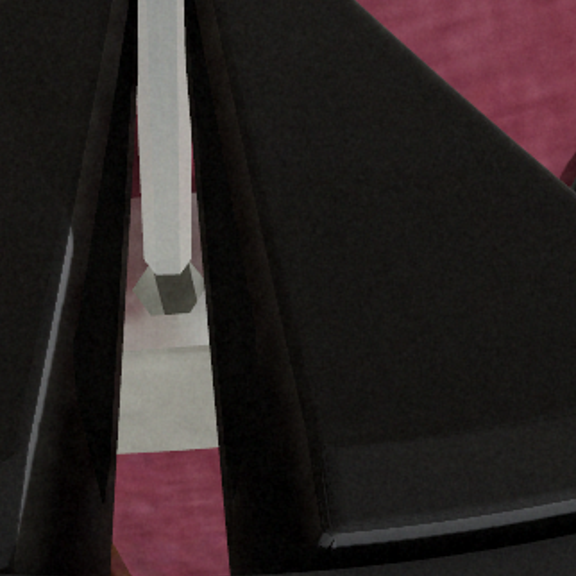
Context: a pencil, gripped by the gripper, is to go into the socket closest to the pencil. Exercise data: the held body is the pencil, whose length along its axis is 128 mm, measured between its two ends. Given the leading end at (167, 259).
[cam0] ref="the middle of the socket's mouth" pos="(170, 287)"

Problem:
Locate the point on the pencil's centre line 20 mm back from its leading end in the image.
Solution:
(165, 166)
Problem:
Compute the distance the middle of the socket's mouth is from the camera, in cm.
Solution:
16.6 cm
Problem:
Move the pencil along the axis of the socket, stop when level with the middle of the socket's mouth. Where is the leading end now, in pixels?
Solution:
(173, 283)
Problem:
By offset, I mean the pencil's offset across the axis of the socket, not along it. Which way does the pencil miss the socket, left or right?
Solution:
right
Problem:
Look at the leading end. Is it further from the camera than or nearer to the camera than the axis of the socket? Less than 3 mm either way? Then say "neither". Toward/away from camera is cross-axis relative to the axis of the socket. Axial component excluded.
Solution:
neither
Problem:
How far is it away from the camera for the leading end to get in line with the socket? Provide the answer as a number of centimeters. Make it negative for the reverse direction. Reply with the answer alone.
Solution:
-0.04
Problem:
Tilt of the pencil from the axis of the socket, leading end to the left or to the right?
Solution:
Left
